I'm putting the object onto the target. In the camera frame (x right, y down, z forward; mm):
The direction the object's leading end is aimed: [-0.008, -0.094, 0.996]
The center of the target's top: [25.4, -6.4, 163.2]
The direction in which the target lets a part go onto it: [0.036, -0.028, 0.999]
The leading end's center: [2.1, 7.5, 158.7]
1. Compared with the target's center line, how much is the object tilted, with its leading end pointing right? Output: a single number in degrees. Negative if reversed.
-3

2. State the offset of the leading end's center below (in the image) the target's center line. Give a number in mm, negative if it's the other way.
+13.7

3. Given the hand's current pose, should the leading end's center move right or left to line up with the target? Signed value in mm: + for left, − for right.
-23.1

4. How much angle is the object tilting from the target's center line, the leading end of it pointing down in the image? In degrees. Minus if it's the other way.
-4
